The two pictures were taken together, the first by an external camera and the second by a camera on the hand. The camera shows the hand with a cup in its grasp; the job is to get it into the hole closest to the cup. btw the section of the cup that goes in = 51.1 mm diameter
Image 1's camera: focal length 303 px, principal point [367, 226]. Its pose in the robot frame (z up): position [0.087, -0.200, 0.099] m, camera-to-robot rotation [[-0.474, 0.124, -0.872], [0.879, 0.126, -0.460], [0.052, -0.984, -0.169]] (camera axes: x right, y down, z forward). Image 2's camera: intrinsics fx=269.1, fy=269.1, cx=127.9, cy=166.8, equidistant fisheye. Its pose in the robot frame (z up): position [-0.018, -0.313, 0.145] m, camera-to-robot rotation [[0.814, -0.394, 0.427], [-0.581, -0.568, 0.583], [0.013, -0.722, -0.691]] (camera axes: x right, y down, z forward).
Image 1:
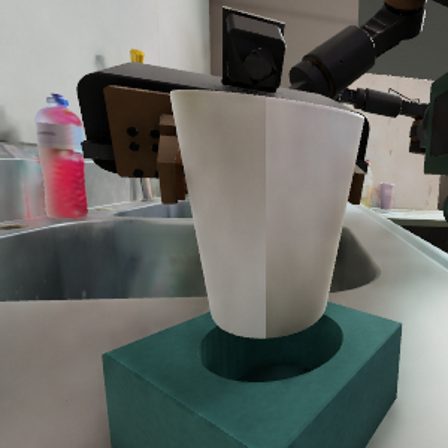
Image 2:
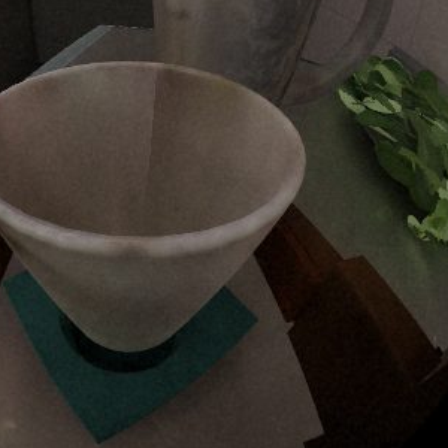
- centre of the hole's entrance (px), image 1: [275, 336]
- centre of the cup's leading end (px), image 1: [271, 305]
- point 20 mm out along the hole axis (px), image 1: [275, 291]
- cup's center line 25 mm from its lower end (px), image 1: [272, 247]
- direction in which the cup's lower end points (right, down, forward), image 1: [-0.10, 0.96, 0.26]
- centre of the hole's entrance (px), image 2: [124, 308]
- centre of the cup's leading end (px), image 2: [128, 297]
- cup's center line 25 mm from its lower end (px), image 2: [129, 263]
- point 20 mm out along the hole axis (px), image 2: [124, 293]
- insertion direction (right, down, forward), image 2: [-0.01, 0.72, 0.69]
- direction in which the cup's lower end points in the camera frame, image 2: [-0.01, 0.79, 0.61]
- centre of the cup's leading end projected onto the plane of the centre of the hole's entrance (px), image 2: [128, 307]
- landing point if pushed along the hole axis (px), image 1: [271, 337]

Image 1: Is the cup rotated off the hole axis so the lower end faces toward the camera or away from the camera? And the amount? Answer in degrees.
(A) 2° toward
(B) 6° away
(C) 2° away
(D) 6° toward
B

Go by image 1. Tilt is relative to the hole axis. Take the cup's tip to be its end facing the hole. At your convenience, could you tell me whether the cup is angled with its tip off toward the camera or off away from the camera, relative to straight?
Away

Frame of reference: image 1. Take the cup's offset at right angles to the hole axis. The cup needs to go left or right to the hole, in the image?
Right

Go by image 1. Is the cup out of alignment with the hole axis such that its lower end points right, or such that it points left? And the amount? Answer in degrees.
1° left

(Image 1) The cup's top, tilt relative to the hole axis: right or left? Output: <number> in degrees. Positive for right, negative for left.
1

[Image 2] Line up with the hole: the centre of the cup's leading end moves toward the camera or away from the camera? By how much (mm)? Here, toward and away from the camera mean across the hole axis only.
0.2 mm toward
